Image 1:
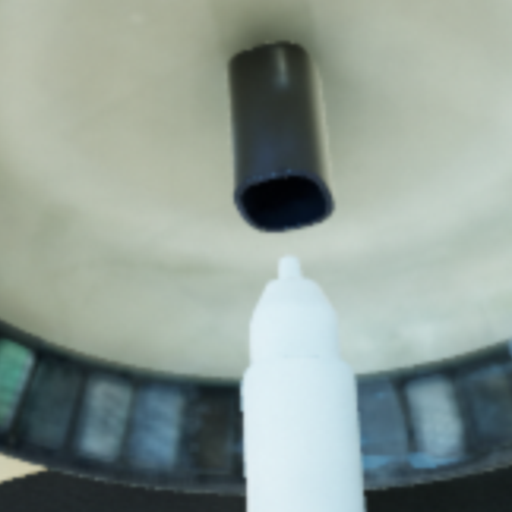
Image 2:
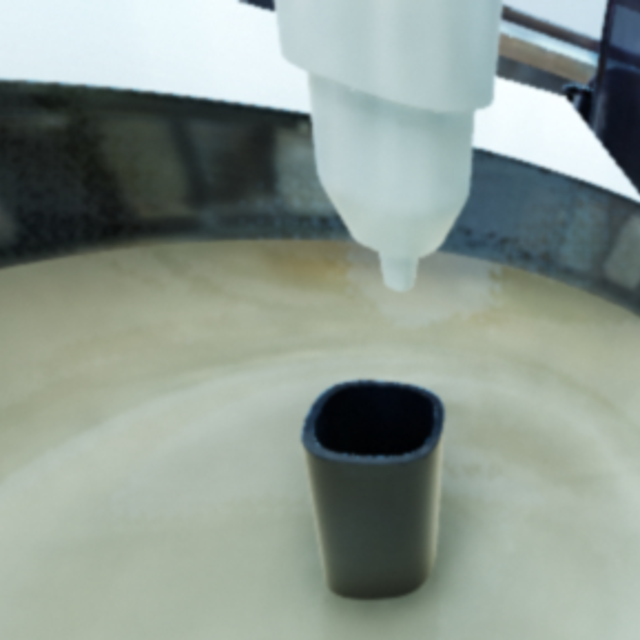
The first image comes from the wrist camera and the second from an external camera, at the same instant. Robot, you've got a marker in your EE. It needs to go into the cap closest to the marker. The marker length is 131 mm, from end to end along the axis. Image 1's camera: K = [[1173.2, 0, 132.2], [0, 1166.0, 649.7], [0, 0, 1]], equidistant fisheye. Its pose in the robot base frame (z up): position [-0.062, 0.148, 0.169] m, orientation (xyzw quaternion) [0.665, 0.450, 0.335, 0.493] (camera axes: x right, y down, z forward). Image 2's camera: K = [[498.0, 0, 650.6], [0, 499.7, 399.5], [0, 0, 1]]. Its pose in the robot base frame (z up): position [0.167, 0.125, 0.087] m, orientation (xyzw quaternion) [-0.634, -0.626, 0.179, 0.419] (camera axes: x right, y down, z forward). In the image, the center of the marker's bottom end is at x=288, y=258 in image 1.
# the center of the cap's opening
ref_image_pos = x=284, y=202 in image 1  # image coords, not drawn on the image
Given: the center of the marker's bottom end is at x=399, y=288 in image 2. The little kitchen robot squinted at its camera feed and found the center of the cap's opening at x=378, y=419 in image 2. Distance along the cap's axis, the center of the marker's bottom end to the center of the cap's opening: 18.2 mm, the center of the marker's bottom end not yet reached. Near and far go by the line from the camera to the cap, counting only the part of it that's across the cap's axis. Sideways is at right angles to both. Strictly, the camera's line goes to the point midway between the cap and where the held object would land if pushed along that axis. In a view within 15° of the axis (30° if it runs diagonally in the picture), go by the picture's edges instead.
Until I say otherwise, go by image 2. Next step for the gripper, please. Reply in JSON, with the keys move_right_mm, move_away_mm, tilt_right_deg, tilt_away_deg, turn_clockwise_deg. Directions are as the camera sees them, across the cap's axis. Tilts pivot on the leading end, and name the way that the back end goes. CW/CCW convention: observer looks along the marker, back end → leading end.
{"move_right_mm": -2.9, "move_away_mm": -6.3, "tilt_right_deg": 1, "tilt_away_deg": 1, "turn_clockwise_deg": 0}
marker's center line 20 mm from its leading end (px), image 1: x=296, y=356
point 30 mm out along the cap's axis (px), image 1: x=295, y=336
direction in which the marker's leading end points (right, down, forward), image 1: [0.00, -0.96, 0.28]
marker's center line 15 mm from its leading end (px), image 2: x=398, y=177
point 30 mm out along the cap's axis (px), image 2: x=371, y=221
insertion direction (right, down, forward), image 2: [-0.30, 0.75, 0.59]
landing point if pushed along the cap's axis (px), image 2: x=399, y=391
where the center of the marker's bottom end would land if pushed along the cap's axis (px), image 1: x=281, y=179

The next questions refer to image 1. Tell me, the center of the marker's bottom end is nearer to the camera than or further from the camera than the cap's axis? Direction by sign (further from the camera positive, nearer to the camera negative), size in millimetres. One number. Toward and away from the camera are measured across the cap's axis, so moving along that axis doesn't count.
-7.0

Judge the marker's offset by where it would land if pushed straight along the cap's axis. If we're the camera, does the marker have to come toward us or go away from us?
away from us
